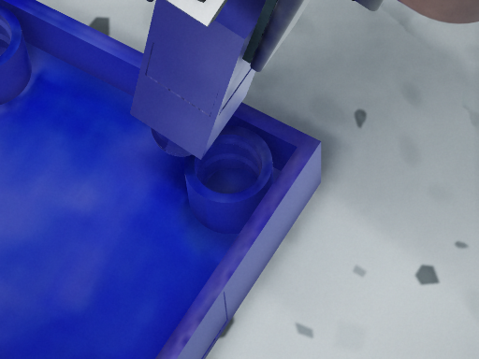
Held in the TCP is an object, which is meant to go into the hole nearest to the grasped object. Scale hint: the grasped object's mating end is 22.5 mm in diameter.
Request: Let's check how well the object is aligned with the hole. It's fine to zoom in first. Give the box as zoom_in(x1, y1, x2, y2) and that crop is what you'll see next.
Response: zoom_in(50, 0, 310, 260)
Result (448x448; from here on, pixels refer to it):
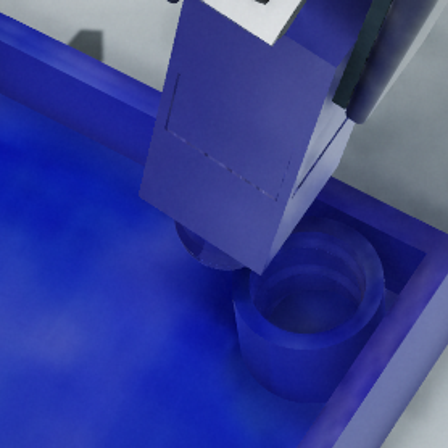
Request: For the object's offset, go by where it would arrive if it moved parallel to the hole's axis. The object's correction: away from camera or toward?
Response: Toward the camera.
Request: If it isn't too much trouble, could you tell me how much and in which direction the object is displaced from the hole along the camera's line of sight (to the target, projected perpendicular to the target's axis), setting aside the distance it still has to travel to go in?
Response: 11.8 mm away from the camera
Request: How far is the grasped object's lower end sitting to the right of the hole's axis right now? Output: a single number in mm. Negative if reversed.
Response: -16.1
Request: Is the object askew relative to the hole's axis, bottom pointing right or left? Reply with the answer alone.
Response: Left
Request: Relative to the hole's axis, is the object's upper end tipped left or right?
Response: Right
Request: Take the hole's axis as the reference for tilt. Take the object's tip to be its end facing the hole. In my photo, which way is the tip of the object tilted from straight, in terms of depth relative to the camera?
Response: Away from the camera
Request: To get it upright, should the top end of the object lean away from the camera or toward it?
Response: away
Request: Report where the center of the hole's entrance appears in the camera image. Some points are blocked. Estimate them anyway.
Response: [307, 282]
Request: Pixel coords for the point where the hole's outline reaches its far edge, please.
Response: [300, 231]
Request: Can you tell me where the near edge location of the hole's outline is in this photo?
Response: [314, 333]
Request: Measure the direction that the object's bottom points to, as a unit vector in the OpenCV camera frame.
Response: [-0.15, 0.34, 0.93]
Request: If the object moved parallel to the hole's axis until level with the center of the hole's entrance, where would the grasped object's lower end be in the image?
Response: [227, 244]
